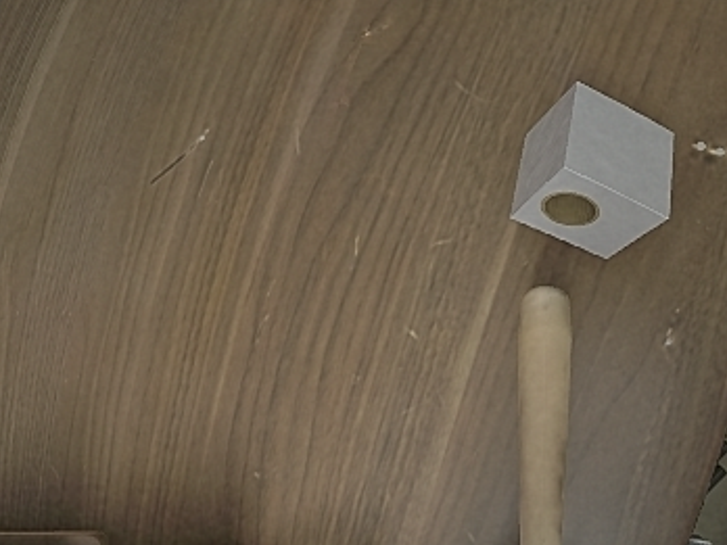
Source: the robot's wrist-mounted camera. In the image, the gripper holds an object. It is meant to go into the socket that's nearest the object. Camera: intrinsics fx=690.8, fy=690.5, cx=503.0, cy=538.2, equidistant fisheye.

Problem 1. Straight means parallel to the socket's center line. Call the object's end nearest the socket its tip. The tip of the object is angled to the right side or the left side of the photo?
It is angled to the left side.

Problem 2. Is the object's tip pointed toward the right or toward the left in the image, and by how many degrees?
Toward the left, 7°

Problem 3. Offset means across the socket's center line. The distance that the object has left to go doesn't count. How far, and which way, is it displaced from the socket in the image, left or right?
3.8 mm left

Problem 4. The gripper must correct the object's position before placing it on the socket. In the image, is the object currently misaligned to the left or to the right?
To the left

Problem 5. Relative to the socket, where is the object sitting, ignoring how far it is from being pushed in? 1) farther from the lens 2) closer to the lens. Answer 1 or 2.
1

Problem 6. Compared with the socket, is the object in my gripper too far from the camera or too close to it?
It's too far from the camera.

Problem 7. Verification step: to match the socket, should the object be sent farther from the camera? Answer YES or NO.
NO
